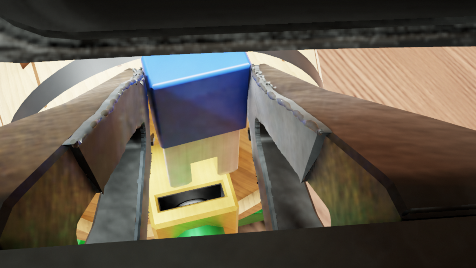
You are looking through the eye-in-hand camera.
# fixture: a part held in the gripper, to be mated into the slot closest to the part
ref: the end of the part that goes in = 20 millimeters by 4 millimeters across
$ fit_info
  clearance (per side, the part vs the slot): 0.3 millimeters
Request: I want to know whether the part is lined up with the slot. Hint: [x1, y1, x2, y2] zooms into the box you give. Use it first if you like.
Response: [110, 18, 360, 268]
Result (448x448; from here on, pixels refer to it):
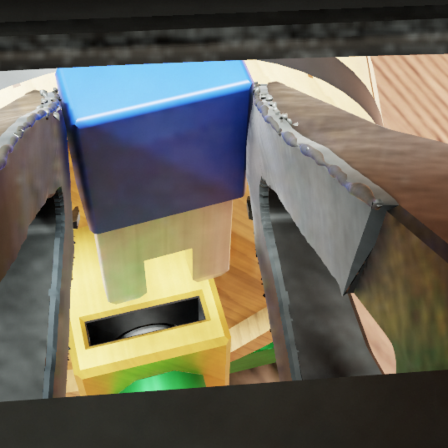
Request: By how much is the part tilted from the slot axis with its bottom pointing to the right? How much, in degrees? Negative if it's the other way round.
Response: 0
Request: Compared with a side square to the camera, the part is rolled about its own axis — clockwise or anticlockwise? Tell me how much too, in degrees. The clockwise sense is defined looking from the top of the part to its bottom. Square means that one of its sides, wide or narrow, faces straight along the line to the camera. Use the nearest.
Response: anticlockwise, 13°
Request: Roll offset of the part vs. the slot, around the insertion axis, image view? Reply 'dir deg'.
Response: ccw 3
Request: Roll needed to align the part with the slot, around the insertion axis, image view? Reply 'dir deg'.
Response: cw 3
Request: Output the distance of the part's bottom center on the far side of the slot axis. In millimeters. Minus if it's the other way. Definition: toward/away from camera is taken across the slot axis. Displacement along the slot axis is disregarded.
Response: -2
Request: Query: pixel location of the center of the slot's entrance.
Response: (145, 318)
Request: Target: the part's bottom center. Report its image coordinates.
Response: (167, 285)
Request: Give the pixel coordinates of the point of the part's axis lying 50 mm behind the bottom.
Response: (154, 77)
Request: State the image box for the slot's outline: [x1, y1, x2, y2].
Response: [82, 292, 207, 346]
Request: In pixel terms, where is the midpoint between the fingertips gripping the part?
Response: (160, 135)
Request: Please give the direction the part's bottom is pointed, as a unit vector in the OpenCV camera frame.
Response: [-0.03, 0.56, 0.83]
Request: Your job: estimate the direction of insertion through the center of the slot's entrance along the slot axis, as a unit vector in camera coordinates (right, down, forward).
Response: [-0.02, 0.56, 0.83]
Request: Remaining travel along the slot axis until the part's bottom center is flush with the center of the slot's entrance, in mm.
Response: 15 mm
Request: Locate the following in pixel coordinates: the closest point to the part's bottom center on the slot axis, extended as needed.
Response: (139, 276)
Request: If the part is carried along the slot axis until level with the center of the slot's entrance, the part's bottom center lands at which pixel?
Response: (170, 327)
